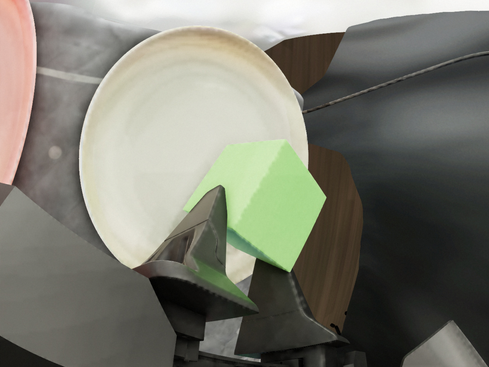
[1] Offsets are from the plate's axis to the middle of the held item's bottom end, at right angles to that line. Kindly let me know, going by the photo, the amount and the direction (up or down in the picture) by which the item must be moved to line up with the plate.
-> Up, 26 mm

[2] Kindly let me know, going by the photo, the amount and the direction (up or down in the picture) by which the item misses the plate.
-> Down, 26 mm

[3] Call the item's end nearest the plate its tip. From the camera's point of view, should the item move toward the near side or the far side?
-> Toward the far side.

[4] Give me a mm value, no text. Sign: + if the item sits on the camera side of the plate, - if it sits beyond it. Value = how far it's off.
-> 5

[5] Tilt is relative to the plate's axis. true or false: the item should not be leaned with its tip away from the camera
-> true

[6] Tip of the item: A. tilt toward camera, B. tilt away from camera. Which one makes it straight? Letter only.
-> A
